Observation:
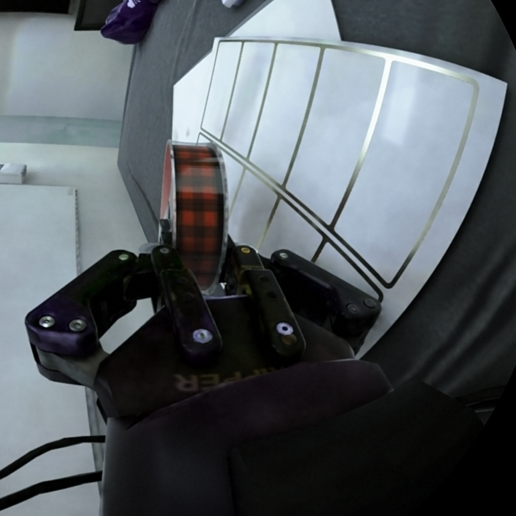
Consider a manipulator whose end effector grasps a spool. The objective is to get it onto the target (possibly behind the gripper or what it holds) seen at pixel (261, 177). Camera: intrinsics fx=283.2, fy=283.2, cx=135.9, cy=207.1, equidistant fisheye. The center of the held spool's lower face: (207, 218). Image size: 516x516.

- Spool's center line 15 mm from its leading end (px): (185, 217)
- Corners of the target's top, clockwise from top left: (213, 37), (507, 82), (291, 419), (175, 207)
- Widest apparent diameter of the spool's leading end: 153 px
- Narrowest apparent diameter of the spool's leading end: 37 px
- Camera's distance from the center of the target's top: 22.1 cm
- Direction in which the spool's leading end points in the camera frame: [1.00, 0.03, -0.02]
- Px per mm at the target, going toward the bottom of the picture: 1.3
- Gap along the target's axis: 50 mm
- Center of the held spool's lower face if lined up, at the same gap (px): (204, 170)
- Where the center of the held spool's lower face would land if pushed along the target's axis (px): (266, 220)
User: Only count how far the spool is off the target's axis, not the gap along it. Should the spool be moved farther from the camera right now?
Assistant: Yes
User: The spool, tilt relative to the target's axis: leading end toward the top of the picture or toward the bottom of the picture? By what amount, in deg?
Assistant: Up, 1.4°
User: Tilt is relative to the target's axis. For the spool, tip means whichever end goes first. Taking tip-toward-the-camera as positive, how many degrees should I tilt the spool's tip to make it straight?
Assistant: -14.6 degrees
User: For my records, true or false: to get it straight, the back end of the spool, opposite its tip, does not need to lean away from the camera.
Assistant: True
